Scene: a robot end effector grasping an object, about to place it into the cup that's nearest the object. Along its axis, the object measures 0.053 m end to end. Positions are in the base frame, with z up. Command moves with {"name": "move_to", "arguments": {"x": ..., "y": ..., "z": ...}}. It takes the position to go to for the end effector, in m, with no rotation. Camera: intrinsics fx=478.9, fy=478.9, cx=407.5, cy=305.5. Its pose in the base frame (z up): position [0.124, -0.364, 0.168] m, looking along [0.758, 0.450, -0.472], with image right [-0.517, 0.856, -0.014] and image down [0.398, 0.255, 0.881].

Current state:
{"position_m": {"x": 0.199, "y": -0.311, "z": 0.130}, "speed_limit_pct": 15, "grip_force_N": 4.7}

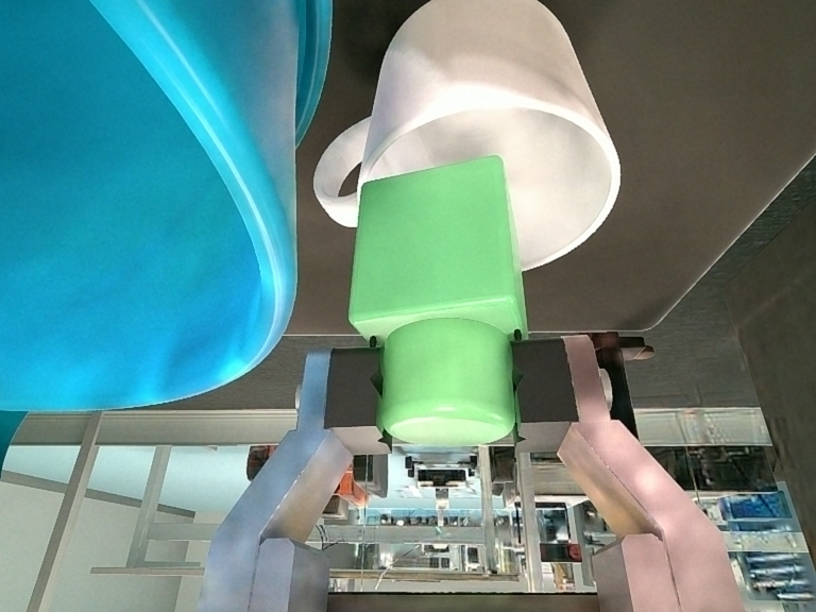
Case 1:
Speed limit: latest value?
15%
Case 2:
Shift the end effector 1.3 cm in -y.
{"name": "move_to", "arguments": {"x": 0.199, "y": -0.324, "z": 0.130}}
